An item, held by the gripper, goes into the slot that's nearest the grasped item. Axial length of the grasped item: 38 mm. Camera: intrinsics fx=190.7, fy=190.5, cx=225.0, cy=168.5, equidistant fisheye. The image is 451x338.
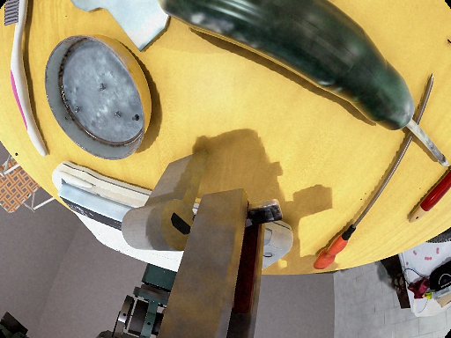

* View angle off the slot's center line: 47°
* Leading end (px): [197, 223]

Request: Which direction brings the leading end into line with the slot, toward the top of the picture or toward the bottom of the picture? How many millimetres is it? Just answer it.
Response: 0 mm
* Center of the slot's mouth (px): [180, 225]
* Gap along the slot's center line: 7 mm
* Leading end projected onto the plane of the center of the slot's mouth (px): [187, 225]

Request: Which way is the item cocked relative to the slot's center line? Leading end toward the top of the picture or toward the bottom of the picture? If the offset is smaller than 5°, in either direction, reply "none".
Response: none

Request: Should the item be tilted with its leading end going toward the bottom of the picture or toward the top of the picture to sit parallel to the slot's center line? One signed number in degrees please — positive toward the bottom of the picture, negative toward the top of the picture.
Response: 0
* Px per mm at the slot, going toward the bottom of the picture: 2.2

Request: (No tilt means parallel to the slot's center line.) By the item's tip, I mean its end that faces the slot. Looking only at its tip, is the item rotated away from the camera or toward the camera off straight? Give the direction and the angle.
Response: Toward the camera, 5°

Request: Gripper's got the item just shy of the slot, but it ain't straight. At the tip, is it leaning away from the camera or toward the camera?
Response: Toward

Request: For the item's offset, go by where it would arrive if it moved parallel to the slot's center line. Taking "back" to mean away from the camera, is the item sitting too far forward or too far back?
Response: too far back
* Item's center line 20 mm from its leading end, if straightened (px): [237, 218]
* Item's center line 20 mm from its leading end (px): [238, 217]
